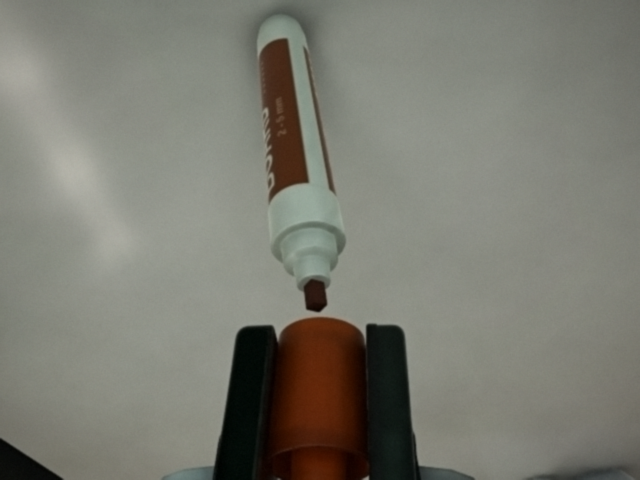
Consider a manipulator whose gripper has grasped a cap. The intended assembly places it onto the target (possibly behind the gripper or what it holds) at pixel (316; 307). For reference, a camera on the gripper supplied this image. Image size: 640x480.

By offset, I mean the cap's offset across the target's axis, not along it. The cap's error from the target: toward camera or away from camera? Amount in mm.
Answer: Away from camera, 2 mm.
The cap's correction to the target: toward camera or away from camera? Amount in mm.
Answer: Toward camera, 2 mm.
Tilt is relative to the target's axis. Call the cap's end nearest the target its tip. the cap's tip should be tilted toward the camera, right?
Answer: yes
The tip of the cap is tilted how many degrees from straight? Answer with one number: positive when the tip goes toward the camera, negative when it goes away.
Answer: -4°
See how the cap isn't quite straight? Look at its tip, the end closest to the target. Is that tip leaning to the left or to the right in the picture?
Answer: Right
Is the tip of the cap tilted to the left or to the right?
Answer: The tip is tilted to the right.
